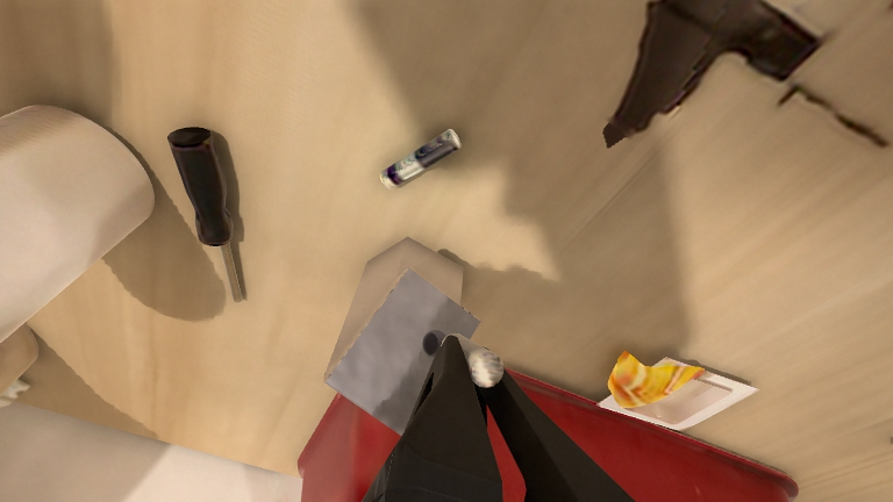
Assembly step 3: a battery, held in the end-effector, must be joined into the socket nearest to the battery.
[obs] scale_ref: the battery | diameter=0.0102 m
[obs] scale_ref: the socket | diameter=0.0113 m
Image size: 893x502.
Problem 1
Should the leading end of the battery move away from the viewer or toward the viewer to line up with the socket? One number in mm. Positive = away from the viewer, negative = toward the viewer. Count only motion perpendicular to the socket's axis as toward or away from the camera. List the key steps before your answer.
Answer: Leading end at [453, 345], socket at [435, 343]
Gap along the axis ≈ 14.5 mm
Pushed straight in, it lands at [443, 345]
Its miss has a component of 7.5 px away from the viewer
Scale that way ≈ 2.25 px/mm
Offset = 7.5 / 2.25 = 3.3 mm
Answer: -3.3

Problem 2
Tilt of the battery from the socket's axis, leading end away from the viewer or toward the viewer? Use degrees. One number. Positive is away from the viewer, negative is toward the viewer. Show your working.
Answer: Leading end at [453, 345]
30 mm back along its center line: [474, 360]
If it were straight, that would be at [480, 345]
The difference has a component of 6.2 px toward the viewer
At about 2.88 px/mm, that's 6.2 / 2.88 = 2.2 mm
Its rear end leans asin(2.2 / 30) = 4° that way, so its leading end points away from the viewer
Answer: +4

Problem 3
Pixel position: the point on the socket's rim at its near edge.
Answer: [422, 343]

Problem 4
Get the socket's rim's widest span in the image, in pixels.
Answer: 27

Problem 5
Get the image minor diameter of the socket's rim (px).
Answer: 25

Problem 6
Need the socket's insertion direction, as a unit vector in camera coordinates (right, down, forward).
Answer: [-0.28, 0.22, 0.93]

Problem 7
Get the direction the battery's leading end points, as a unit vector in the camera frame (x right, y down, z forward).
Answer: [-0.21, 0.07, 0.98]

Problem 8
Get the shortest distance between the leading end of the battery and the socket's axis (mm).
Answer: 3.5
